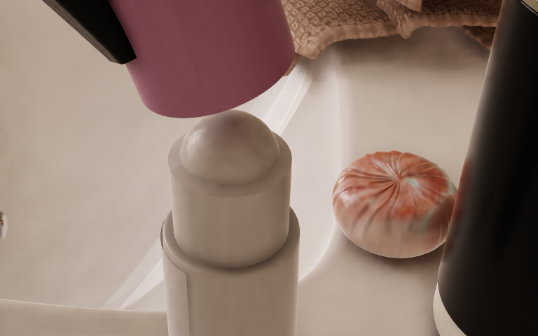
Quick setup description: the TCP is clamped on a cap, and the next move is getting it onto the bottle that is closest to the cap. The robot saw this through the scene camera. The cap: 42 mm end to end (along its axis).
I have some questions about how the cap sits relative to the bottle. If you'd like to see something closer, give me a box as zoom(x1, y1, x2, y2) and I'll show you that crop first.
zoom(70, 0, 330, 260)
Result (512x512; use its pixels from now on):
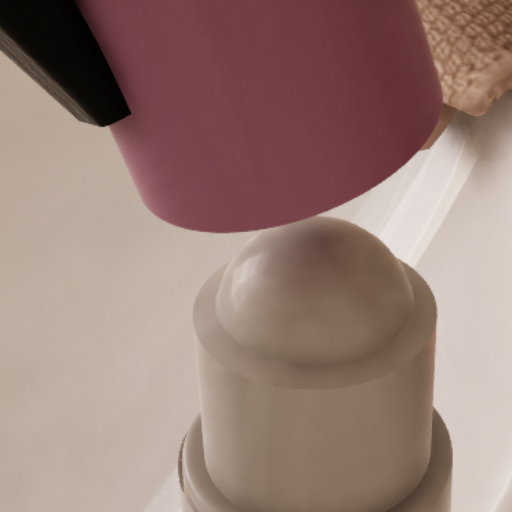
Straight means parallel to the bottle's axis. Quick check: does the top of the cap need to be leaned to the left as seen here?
No.
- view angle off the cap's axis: 61°
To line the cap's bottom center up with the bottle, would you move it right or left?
right
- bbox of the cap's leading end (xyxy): [139, 50, 443, 234]
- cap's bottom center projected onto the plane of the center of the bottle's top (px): (291, 225)
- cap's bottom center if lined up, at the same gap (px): (312, 144)
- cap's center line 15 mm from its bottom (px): (246, 21)
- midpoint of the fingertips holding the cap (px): (238, 7)
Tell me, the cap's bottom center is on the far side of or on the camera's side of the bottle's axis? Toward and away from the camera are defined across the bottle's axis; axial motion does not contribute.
far side
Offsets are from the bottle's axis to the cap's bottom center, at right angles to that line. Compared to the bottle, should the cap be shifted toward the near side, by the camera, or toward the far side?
Toward the near side, 2 mm.
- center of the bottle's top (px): (314, 234)
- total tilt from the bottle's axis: 16°
